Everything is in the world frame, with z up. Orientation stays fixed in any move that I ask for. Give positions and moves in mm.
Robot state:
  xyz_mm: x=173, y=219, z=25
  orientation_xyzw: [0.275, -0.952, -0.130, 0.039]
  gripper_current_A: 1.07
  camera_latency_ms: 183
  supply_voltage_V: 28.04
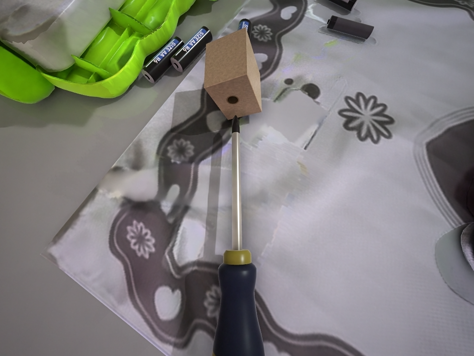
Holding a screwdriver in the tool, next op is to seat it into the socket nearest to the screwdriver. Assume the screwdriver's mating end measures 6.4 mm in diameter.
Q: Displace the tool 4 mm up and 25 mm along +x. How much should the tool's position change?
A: x=25, y=0, z=4
